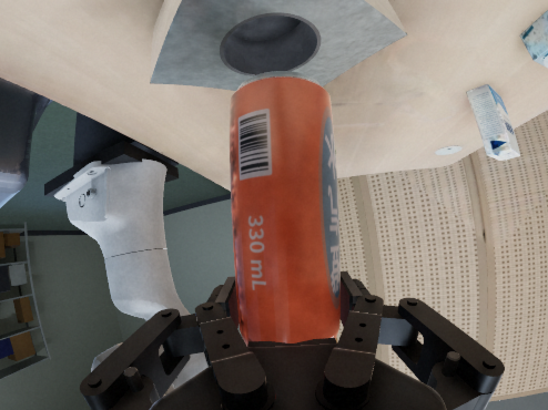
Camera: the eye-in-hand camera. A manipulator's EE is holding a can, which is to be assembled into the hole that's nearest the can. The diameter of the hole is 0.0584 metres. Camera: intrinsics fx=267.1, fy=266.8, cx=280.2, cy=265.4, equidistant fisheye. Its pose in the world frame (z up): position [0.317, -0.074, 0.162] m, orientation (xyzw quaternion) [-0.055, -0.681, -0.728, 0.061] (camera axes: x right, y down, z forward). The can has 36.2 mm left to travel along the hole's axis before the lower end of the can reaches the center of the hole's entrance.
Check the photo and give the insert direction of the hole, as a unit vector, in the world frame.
[0.00, 0.00, -1.00]

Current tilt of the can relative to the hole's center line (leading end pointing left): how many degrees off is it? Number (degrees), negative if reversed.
-7

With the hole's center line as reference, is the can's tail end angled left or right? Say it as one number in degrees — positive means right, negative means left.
-7

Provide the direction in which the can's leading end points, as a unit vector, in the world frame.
[-0.12, -0.08, -0.99]

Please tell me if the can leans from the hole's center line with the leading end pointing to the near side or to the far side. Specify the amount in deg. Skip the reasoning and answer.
near side, 4 deg

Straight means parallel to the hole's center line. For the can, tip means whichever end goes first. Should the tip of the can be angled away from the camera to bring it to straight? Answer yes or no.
yes
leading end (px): (279, 92)
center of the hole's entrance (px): (270, 48)
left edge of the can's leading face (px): (237, 96)
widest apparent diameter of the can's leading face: 86 px
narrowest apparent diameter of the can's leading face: 39 px
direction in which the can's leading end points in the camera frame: [-0.04, -0.99, -0.14]
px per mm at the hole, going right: 1.6
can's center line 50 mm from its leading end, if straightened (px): (294, 170)
